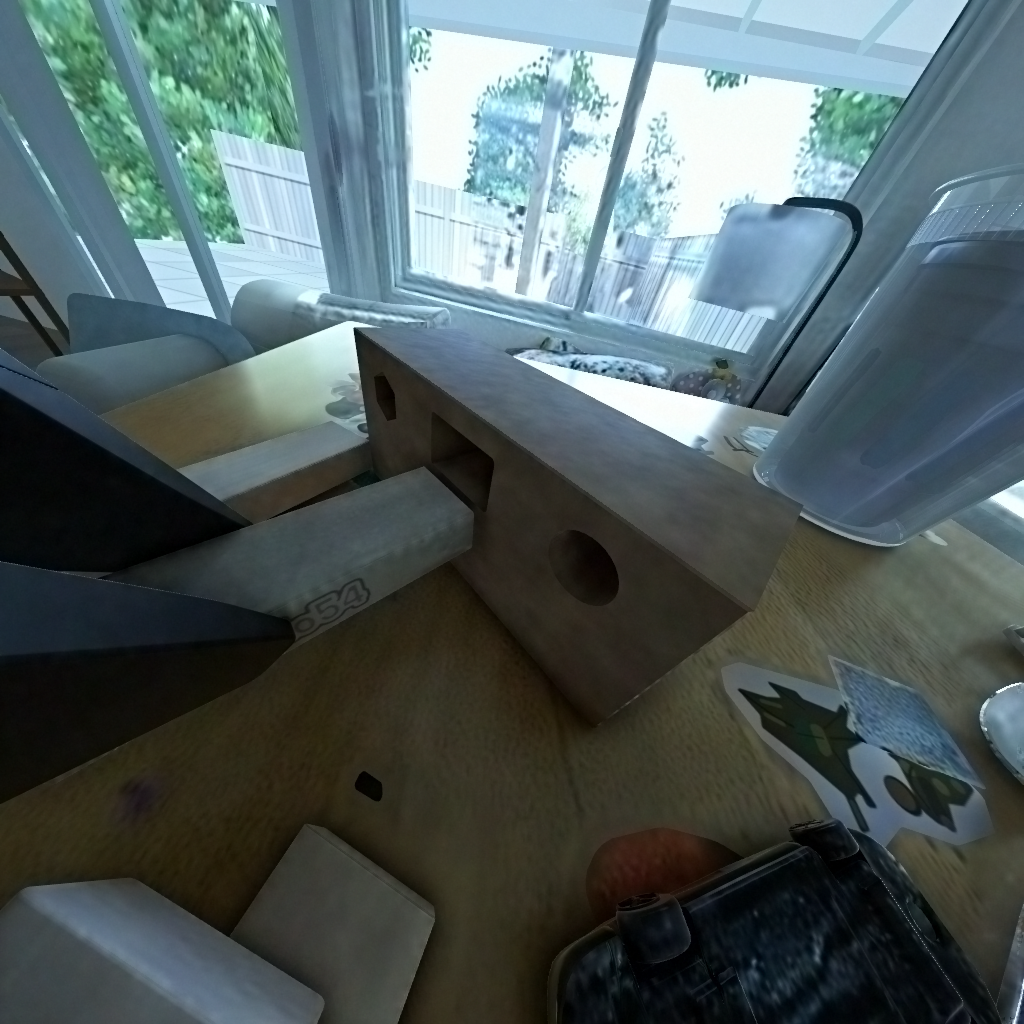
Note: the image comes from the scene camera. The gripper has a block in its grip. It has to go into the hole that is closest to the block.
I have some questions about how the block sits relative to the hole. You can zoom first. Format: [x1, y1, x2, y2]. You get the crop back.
[130, 250, 590, 710]
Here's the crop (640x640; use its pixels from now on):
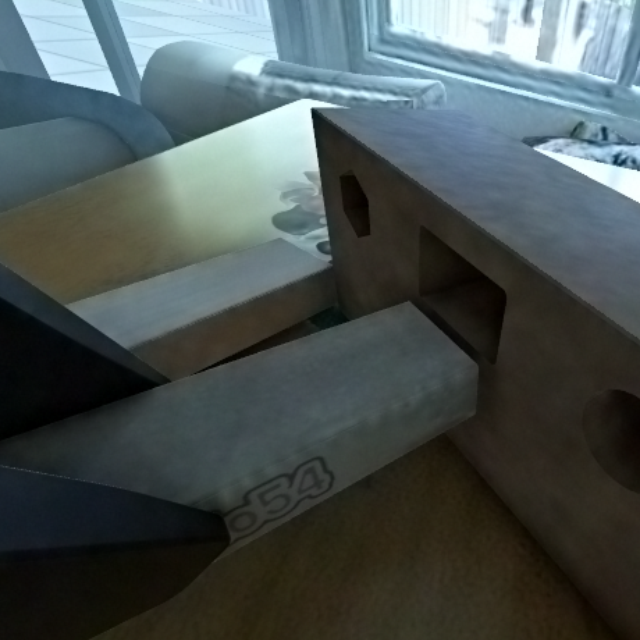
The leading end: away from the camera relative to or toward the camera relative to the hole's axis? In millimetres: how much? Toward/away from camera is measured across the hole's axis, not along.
Away, 9.1 mm
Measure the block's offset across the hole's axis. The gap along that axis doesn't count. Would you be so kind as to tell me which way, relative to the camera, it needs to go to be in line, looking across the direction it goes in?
Toward the camera
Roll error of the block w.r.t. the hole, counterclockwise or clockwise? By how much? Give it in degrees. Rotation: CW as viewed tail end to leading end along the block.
Counterclockwise, 1.0°
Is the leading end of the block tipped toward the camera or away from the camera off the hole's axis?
Toward
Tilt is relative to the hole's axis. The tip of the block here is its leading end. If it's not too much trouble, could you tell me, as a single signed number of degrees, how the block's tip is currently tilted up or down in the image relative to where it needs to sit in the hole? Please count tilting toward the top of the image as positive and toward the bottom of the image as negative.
+2.7°
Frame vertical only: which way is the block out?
Toward the bottom
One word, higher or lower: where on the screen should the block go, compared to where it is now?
higher
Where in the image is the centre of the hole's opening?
(456, 294)
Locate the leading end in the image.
(441, 356)
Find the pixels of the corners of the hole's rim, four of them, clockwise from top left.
(419, 222), (507, 292), (495, 367), (418, 295)
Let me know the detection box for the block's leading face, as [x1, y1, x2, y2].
[408, 298, 479, 416]
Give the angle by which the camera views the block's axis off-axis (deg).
66.3°
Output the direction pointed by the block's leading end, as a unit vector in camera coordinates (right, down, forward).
[0.73, -0.39, 0.56]
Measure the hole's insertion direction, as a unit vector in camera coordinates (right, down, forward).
[0.73, -0.35, 0.59]
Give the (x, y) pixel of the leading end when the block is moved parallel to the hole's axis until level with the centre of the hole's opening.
(454, 351)
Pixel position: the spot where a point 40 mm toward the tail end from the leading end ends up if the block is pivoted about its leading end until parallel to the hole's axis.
(215, 445)
